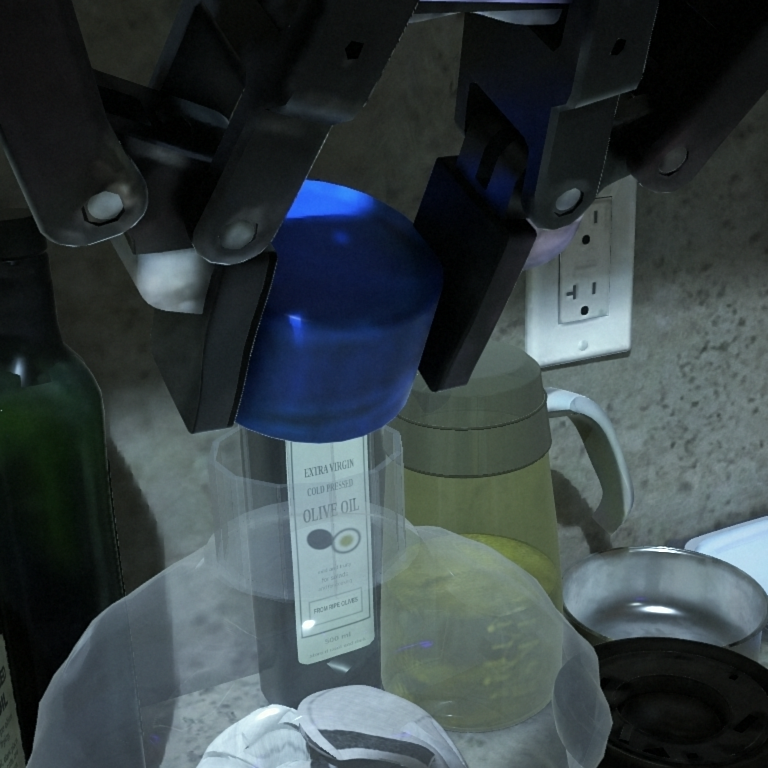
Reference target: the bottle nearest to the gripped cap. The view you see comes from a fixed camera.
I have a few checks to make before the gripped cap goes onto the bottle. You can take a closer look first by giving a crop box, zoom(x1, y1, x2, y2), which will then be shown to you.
zoom(90, 150, 490, 550)
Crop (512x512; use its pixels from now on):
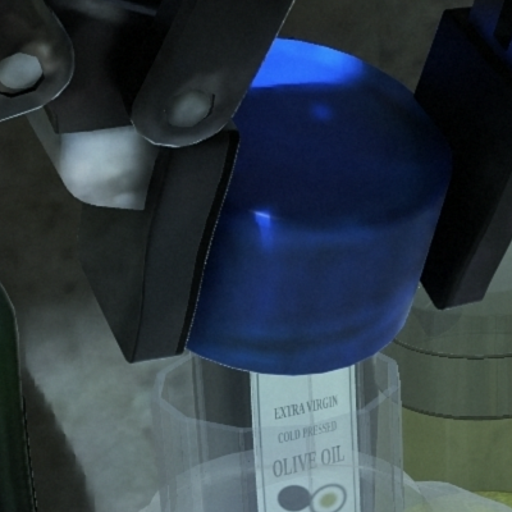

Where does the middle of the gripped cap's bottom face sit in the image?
(265, 273)

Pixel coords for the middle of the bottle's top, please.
(276, 379)

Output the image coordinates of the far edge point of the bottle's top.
(273, 334)

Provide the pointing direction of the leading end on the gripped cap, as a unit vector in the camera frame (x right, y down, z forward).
[-0.22, 0.73, 0.64]

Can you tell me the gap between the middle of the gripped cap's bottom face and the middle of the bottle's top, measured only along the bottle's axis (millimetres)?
16.1 mm

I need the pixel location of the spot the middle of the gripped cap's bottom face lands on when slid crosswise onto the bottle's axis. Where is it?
(270, 274)

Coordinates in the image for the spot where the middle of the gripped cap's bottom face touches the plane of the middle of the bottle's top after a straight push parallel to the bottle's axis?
(271, 379)

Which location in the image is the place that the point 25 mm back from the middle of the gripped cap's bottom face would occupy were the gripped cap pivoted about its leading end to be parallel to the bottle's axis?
(254, 98)

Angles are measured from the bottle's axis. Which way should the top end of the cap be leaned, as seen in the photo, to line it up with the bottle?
Left

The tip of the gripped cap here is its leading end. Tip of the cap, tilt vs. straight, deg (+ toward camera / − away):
-23°

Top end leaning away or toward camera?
toward
